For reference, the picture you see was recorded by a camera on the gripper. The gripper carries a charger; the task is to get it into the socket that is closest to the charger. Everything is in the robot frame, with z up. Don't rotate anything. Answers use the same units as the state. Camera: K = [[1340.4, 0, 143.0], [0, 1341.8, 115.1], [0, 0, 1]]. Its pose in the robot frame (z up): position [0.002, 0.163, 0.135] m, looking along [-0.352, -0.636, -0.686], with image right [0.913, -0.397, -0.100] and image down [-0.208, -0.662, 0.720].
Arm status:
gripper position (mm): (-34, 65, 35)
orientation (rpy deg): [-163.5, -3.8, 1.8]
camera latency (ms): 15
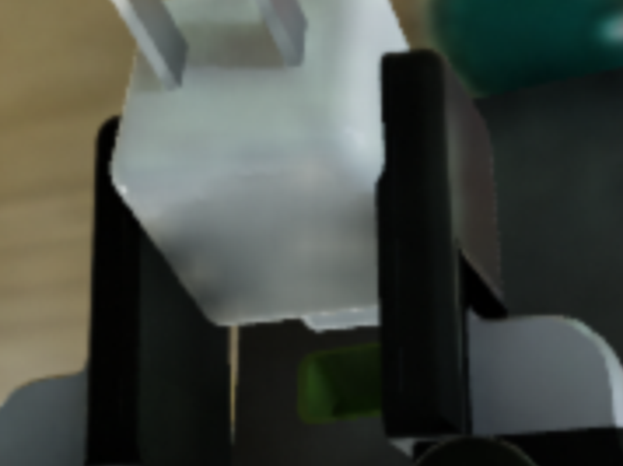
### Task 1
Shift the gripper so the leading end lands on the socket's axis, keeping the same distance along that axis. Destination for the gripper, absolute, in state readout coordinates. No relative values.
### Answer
(-37, 65, 39)
